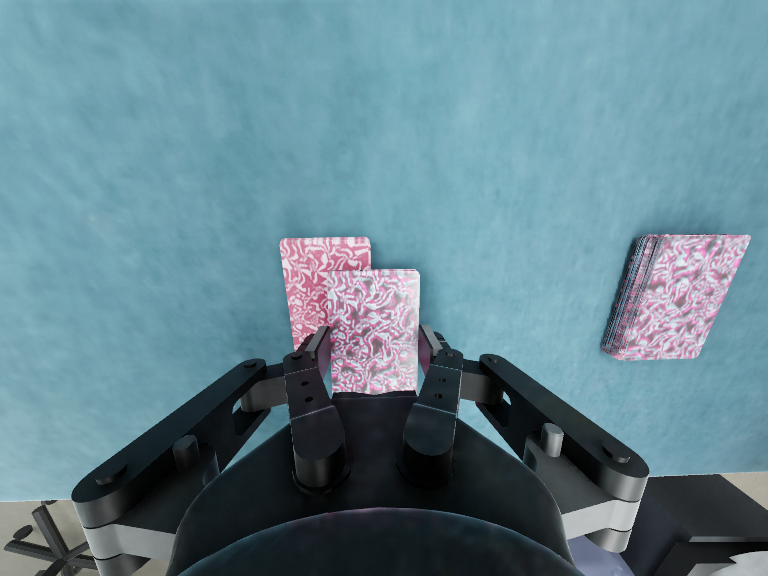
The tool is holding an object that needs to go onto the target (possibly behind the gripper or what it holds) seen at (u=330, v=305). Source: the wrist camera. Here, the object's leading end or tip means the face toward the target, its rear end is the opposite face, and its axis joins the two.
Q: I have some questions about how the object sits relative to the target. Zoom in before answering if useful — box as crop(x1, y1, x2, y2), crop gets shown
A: crop(280, 210, 550, 480)
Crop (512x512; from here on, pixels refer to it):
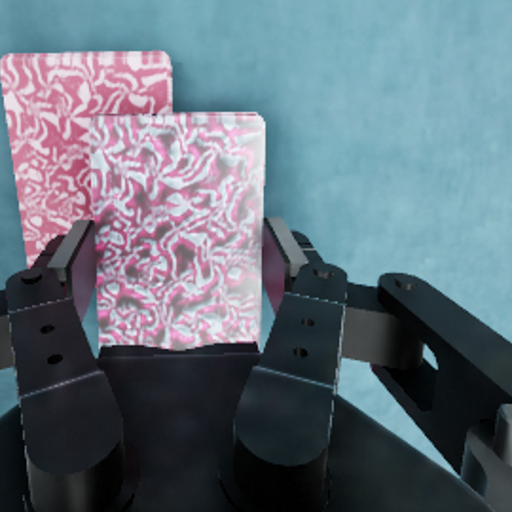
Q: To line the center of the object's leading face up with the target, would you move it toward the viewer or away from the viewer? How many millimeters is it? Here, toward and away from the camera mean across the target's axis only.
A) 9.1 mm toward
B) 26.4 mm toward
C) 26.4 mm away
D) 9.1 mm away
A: A
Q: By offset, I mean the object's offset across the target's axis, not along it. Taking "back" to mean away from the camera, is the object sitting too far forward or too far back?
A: too far back
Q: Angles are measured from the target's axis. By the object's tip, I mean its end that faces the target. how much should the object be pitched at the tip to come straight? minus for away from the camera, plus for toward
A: +7°
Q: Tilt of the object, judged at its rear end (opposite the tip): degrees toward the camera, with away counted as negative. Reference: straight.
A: 7°
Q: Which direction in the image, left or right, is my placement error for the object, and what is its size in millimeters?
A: Right, 33.9 mm
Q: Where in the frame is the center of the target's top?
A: (95, 181)
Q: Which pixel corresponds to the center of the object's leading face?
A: (178, 239)
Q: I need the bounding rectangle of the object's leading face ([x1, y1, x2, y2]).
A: [89, 111, 261, 357]
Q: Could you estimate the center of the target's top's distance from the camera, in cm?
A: 16.4 cm
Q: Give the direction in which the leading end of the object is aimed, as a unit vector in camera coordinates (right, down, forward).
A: [-0.04, -0.17, 0.99]
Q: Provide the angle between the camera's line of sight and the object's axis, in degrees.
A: 22
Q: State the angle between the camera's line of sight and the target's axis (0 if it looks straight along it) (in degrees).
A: 24
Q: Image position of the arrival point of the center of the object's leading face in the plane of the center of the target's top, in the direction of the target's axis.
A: (178, 223)
